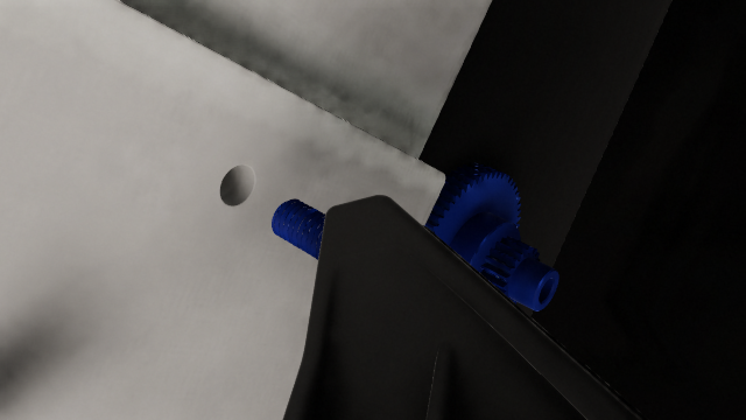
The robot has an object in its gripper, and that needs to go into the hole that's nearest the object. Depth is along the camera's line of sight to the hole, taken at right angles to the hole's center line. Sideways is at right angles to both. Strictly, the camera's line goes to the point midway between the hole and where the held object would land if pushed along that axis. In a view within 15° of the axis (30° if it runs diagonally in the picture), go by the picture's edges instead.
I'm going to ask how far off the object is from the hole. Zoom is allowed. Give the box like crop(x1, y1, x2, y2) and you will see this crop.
crop(140, 100, 330, 290)
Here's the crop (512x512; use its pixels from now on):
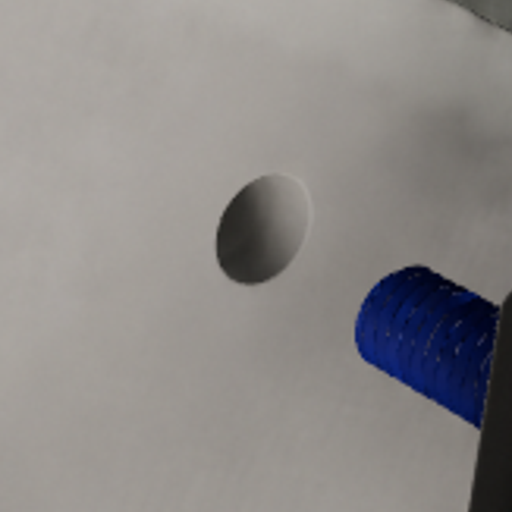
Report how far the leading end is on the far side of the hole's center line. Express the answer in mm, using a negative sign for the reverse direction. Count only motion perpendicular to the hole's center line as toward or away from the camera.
-1.8
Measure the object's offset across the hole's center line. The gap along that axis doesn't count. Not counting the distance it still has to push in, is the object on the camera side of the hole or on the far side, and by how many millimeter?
On the camera side, 1.8 mm.
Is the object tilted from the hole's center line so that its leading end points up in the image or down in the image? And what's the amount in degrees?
0 degrees
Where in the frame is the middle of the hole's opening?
(265, 230)
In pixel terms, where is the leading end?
(396, 314)
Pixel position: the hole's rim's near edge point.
(227, 208)
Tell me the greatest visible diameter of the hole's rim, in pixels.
117
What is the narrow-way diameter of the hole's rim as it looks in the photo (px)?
82
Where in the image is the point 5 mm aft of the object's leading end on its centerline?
(442, 340)
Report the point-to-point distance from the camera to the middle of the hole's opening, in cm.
16.0 cm
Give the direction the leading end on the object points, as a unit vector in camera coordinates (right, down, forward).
[-0.72, -0.37, 0.58]
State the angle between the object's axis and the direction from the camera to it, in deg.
49
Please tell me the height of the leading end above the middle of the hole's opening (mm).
17.5
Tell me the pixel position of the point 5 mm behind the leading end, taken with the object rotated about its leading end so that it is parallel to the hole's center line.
(443, 340)
